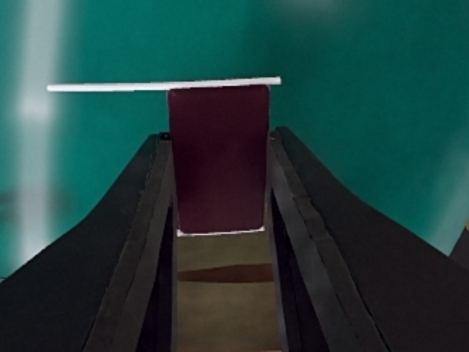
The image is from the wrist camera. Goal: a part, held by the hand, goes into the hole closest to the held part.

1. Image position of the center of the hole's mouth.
[233, 273]
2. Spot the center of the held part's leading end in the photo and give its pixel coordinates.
[176, 234]
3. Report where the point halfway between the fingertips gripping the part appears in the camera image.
[219, 151]
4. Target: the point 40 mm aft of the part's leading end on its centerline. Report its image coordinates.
[164, 98]
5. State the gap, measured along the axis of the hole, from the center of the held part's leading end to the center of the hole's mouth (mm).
27.5 mm
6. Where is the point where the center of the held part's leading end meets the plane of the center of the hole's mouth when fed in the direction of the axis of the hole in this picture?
[178, 297]
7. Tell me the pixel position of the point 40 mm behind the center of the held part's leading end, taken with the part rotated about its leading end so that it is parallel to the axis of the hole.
[175, 98]
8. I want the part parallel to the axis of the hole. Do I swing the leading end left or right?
left
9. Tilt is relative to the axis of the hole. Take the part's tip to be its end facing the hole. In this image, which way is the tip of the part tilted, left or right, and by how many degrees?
Right, 4 degrees
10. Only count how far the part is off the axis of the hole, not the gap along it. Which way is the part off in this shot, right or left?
It's off to the left.
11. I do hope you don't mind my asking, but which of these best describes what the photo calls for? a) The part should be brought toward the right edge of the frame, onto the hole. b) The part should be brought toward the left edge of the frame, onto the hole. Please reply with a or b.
a
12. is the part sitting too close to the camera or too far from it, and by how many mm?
too close to the camera, 10.9 mm
